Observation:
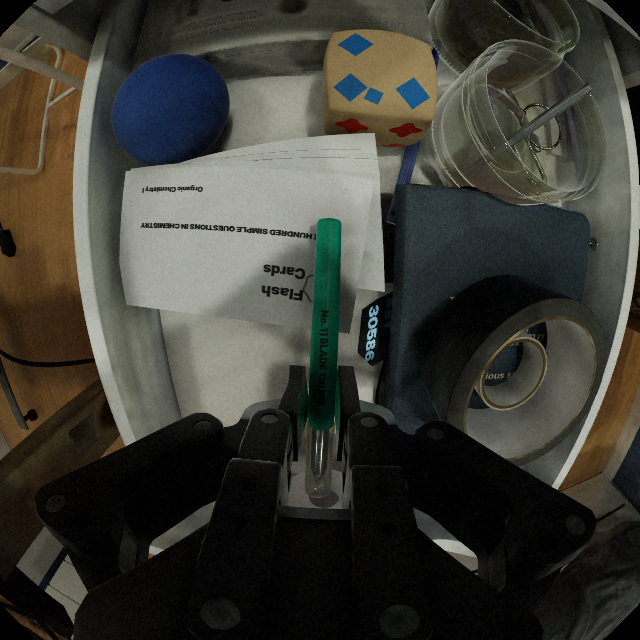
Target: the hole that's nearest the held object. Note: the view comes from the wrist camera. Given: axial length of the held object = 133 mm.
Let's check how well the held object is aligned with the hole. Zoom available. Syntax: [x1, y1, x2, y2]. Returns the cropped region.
[260, 420, 380, 540]
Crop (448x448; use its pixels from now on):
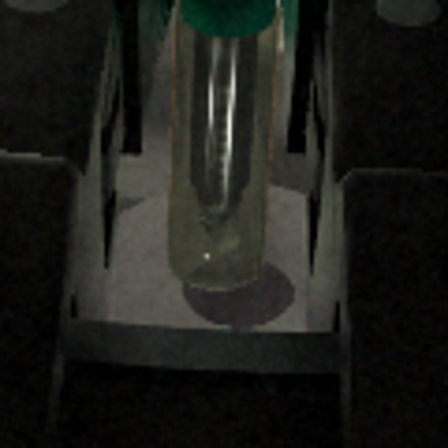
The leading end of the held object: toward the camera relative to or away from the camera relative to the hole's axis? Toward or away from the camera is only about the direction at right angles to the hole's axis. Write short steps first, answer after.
Leading end at (214, 281), hole at (238, 290)
Gap along the axis ≈ 3.8 mm
Pushed straight in, it lands at (213, 297)
Its miss has a component of 8.7 px toward the camera
Scale that way ≈ 5.22 px/mm
Offset = 8.7 / 5.22 = 1.7 mm
Answer: Toward
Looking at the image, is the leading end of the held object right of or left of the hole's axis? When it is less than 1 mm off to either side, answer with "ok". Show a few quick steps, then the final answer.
Leading end at (214, 281), hole at (238, 290)
Gap along the axis ≈ 3.8 mm
Pushed straight in, it lands at (213, 297)
Its miss has a component of 24.7 px left
Scale that way ≈ 7.08 px/mm
Offset = 24.7 / 7.08 = 3.5 mm
Answer: Left
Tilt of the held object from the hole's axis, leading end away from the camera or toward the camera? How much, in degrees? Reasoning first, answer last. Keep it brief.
Leading end at (214, 281)
30 mm back along its center line: (223, 112)
If it were straight, that would be at (223, 132)
The difference has a component of 21.6 px away from the camera
At about 5.28 px/mm, that's 21.6 / 5.28 = 4.1 mm
Its tail end leans asin(4.1 / 30) = 8° that way, so its leading end points toward the camera
Answer: Toward, 8 deg
